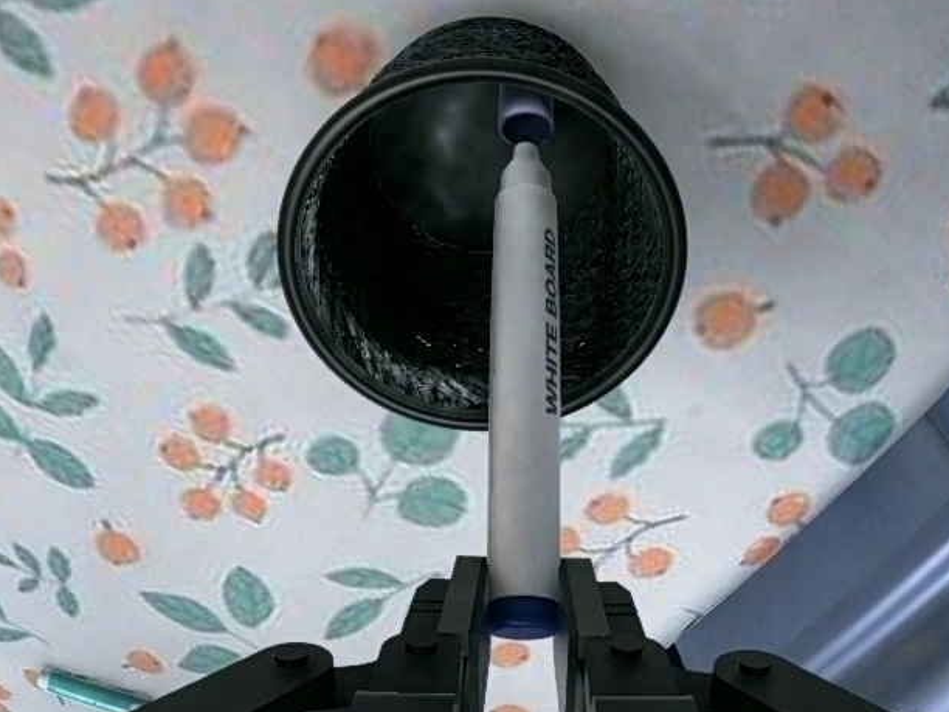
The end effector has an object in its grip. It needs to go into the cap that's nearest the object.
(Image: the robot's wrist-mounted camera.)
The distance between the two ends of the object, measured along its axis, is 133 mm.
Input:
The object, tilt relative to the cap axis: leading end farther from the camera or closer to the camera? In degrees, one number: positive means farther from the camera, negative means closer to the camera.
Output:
7
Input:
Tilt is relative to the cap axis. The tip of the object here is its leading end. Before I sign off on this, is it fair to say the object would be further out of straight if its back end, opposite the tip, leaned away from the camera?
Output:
No
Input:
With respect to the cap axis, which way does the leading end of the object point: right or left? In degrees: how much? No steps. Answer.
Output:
right, 1°
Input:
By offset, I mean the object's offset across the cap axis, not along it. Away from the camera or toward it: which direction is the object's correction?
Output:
Away from the camera.
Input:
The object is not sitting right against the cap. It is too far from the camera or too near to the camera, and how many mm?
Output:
Too near to the camera, by 7.3 mm.
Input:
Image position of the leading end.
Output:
(526, 136)
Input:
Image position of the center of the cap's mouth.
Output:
(526, 129)
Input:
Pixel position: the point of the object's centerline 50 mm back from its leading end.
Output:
(525, 277)
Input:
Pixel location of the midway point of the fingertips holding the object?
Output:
(523, 616)
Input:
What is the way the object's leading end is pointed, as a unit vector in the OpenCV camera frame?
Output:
[0.01, -0.89, 0.46]
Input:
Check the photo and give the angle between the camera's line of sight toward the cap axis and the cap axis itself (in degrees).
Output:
47°
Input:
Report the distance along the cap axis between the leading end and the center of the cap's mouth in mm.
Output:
9.1 mm
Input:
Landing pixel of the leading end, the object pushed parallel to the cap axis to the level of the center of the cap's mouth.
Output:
(525, 112)
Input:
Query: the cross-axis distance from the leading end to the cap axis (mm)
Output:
7.3 mm
